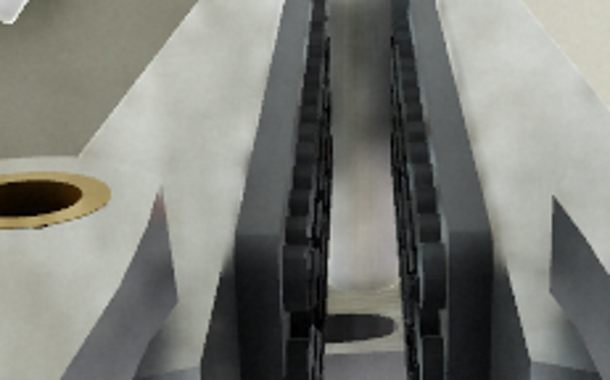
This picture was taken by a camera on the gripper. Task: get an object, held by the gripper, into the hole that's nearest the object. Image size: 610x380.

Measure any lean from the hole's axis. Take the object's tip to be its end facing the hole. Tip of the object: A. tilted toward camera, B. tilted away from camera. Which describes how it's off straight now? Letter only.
B
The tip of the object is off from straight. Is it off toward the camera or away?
away
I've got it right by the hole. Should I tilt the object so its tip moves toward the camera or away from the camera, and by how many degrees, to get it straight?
Tip toward the camera, 20°
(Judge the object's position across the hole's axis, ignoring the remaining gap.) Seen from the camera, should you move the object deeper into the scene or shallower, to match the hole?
Shallower
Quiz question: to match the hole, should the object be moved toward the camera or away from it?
Toward it
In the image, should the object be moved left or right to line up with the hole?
Left
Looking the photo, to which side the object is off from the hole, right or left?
Right
